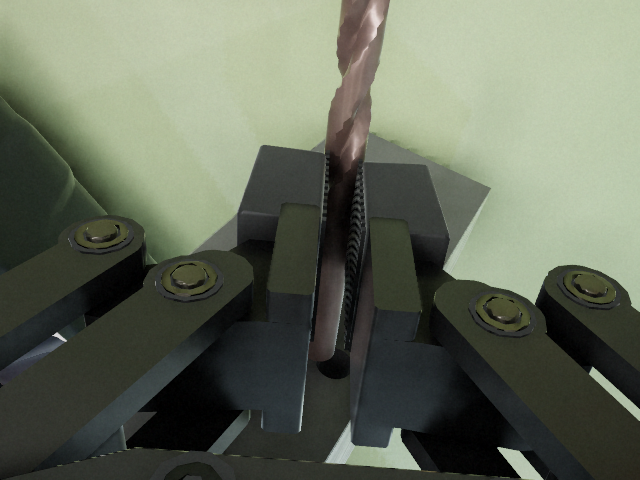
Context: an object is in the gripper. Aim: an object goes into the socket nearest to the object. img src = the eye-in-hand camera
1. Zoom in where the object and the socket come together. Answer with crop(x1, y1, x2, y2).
crop(210, 170, 420, 380)
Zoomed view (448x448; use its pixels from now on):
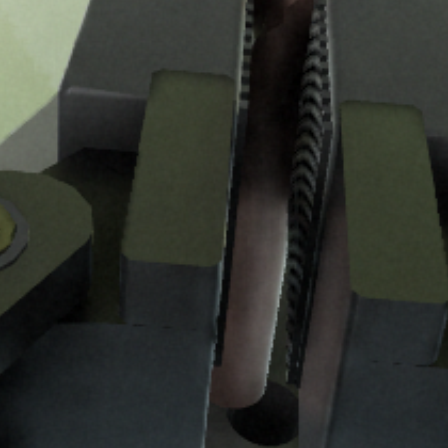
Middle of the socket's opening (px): (265, 412)
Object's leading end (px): (230, 383)
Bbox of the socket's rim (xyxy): [225, 379, 304, 446]
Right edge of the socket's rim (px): (303, 424)
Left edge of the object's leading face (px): (196, 374)
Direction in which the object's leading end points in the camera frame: [-0.10, 0.82, 0.56]
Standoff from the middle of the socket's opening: 1.8 mm
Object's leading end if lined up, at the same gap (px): (269, 398)
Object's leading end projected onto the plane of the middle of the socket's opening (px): (226, 396)
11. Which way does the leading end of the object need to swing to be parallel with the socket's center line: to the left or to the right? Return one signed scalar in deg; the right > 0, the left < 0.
-6.1
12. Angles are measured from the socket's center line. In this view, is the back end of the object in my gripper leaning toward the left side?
Yes
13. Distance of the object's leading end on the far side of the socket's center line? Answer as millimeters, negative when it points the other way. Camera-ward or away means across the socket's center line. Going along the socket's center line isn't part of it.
0.3
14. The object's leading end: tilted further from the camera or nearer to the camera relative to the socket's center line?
Nearer
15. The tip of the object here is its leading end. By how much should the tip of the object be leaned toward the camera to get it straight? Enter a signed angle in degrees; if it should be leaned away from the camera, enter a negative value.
-7.4°
